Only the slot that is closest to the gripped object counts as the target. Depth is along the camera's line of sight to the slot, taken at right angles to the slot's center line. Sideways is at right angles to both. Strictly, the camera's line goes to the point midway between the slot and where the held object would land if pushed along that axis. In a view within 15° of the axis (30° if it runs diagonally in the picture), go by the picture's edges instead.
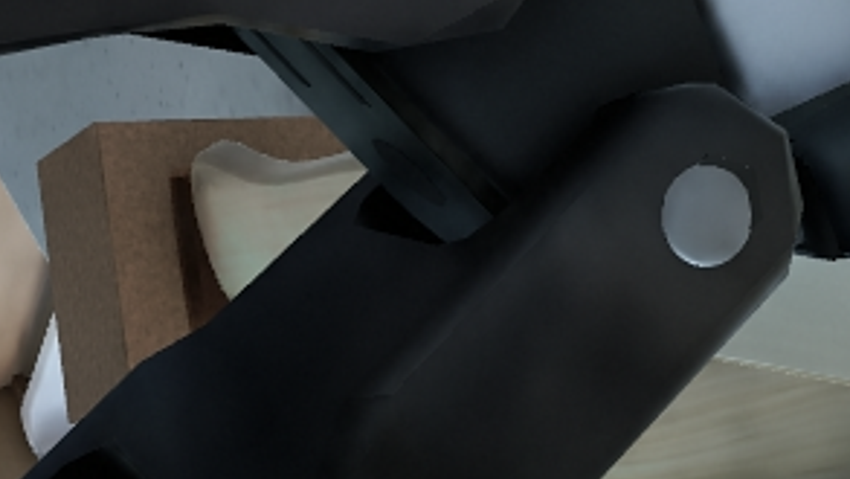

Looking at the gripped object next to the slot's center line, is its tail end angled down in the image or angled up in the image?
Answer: Down
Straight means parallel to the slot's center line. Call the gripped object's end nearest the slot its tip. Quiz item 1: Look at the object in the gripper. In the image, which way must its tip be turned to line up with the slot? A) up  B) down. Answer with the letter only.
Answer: B
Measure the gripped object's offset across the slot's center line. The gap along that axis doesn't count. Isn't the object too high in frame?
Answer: Yes
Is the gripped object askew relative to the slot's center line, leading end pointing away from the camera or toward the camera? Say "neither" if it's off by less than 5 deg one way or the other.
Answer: Away
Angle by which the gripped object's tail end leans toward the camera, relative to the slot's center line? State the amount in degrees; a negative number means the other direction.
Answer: 12
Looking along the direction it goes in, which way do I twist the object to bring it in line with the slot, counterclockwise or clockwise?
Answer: Twist it 15° clockwise.
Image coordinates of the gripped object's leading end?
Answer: [214, 228]
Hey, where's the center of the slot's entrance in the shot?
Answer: [200, 252]
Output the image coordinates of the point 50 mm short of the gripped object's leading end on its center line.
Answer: [326, 238]
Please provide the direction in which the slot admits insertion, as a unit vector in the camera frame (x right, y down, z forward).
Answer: [-0.52, 0.26, 0.81]
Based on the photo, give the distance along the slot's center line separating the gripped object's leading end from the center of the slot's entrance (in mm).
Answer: 6 mm
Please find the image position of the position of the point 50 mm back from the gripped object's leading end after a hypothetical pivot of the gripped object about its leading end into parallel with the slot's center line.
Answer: [361, 154]
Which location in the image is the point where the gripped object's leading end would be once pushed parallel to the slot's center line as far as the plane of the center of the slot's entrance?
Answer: [198, 236]
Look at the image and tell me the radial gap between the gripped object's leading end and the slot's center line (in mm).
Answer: 3 mm
